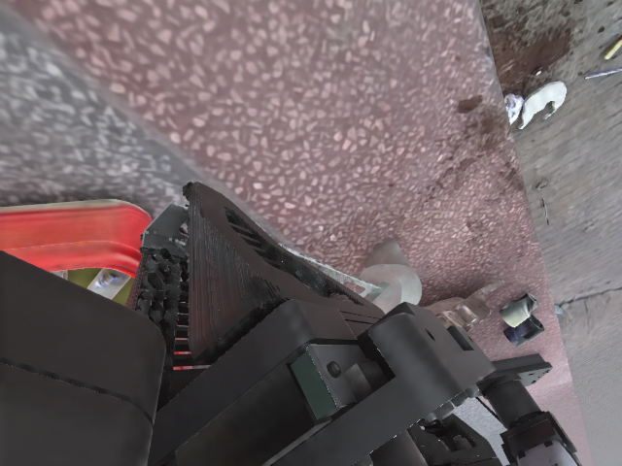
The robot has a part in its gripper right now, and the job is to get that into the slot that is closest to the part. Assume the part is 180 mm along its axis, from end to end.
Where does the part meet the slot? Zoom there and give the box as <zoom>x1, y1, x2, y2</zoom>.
<zoom>320, 230, 420, 330</zoom>
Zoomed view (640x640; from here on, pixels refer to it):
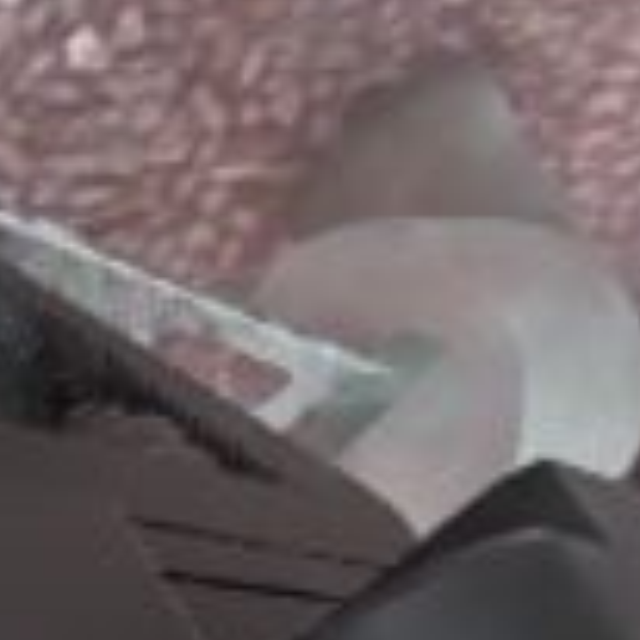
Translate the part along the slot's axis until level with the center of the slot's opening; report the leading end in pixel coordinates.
[346, 414]
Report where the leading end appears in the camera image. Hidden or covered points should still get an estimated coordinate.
[316, 418]
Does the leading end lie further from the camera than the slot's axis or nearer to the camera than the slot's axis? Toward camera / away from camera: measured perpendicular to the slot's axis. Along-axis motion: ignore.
Further
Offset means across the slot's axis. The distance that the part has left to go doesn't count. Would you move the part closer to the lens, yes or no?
Yes
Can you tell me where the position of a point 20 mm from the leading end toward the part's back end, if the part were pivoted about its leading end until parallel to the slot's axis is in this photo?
[223, 431]
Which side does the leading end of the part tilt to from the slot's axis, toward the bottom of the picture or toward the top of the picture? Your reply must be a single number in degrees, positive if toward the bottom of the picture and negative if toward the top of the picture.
11
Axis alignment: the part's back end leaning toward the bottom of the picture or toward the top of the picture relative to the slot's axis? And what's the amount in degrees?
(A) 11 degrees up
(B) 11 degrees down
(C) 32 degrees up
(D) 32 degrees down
A
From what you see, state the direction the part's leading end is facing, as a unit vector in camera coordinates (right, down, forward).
[0.52, 0.28, 0.81]
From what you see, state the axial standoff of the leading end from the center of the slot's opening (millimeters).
6.9
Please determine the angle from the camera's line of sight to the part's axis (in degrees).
24
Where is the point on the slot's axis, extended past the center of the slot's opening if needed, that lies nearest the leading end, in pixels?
[341, 393]
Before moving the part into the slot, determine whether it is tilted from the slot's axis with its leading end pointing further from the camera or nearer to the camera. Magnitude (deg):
9 degrees further
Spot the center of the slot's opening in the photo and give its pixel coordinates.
[370, 389]
